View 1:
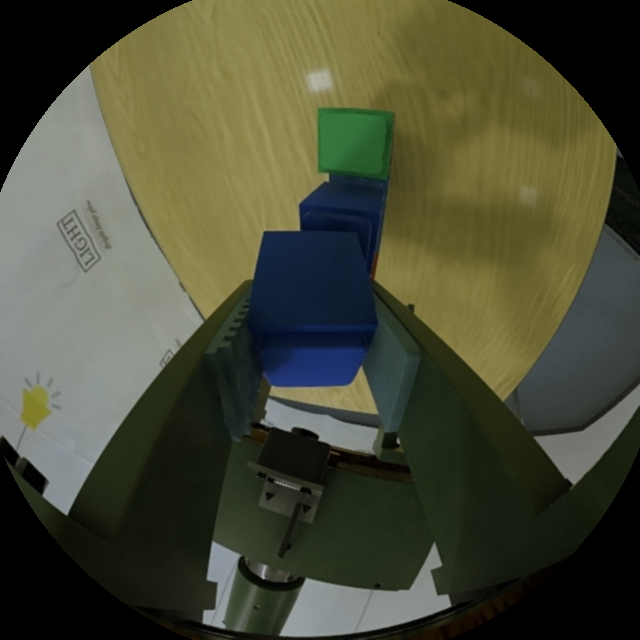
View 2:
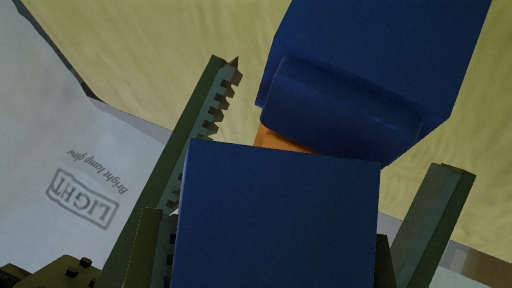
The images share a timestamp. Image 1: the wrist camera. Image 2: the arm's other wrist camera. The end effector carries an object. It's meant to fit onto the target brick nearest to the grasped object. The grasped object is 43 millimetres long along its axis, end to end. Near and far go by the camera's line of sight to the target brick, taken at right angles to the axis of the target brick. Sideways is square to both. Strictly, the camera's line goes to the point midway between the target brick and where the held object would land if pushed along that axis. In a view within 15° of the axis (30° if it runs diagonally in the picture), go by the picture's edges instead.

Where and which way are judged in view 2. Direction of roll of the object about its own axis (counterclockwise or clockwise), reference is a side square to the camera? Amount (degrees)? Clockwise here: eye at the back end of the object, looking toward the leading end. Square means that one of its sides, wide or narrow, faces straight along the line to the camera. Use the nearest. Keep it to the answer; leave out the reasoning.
Clockwise, 9 deg
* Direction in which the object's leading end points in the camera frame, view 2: [0.10, -0.98, 0.18]
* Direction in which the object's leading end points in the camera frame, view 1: [-0.05, -0.82, 0.58]
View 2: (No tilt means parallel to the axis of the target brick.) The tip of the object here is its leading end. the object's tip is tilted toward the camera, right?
yes
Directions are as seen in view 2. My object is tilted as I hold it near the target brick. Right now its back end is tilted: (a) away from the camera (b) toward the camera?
a
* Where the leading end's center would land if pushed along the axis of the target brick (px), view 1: (316, 252)
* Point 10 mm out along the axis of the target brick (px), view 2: (308, 178)
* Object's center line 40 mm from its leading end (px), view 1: (311, 360)
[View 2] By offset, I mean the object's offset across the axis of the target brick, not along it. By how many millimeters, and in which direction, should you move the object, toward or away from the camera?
2.9 mm toward the camera
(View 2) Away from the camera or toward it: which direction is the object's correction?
Toward the camera.
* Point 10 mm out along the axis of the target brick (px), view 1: (327, 261)
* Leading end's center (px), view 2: (270, 163)
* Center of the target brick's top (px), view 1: (333, 248)
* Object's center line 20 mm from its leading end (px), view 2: (260, 270)
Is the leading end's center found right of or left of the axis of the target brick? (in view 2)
Left
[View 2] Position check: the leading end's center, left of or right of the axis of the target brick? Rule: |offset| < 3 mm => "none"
Left
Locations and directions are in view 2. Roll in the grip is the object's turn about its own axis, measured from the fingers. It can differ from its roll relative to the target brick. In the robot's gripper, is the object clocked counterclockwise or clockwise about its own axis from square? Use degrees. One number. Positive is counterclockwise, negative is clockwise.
-1
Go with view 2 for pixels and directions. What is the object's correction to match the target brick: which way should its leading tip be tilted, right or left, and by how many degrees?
Right, 18 degrees
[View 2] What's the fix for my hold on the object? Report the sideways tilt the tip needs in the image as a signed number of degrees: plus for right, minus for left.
18°
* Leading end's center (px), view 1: (309, 265)
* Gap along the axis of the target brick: 9.5 mm
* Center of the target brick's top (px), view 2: (329, 131)
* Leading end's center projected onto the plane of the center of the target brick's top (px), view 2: (290, 120)
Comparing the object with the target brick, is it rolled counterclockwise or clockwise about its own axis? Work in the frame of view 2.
Clockwise
